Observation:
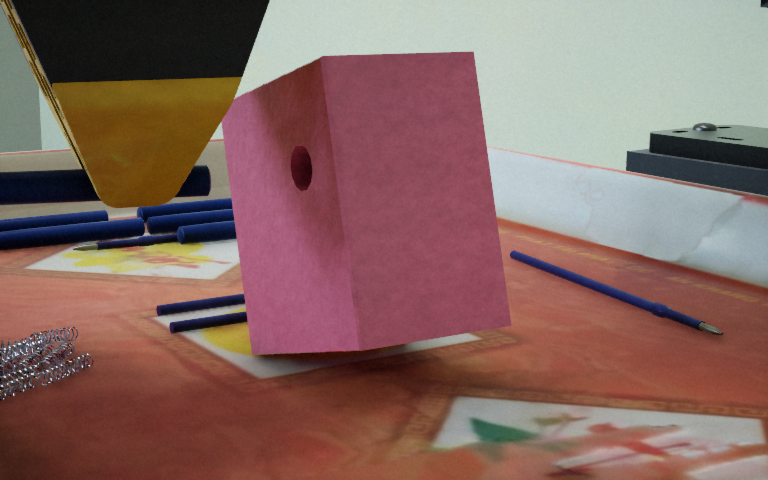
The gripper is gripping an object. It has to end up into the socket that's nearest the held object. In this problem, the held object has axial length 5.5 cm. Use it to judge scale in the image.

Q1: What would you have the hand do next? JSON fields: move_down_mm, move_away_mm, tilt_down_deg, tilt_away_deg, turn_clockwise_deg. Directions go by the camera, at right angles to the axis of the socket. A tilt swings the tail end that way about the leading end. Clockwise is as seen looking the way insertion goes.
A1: {"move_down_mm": -1.1, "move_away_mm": -2.8, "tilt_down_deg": 2, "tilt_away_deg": -12, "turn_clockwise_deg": 0}
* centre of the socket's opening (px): [301, 167]
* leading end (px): [208, 180]
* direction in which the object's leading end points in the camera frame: [0.94, -0.06, 0.33]
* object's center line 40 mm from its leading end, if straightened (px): [26, 195]
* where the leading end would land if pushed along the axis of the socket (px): [296, 173]
